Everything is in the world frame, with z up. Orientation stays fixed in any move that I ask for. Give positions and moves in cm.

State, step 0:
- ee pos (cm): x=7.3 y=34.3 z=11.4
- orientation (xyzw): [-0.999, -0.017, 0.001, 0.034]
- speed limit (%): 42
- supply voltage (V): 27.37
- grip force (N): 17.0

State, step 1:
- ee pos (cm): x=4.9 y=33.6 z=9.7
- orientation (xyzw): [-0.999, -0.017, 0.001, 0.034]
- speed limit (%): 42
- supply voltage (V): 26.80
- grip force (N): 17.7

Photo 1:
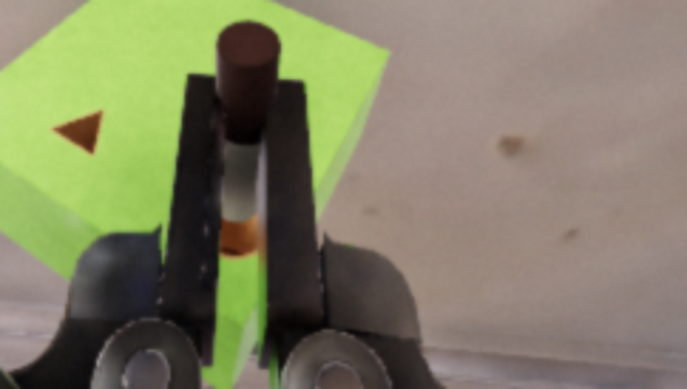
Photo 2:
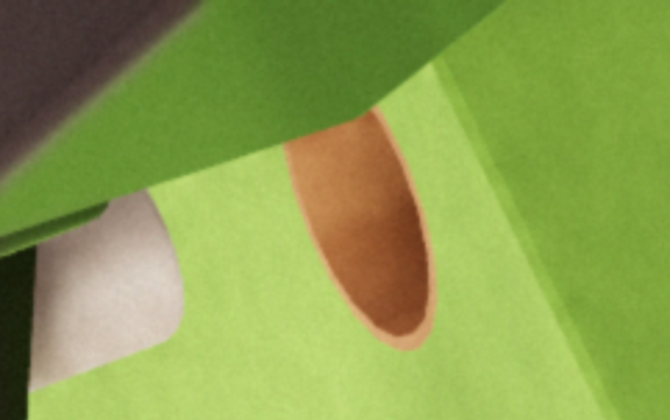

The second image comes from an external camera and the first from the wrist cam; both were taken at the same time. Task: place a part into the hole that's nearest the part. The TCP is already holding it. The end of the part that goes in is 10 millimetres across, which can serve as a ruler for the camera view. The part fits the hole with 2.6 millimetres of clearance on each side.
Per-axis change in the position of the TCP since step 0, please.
x=-2.4 y=-0.7 z=-1.7
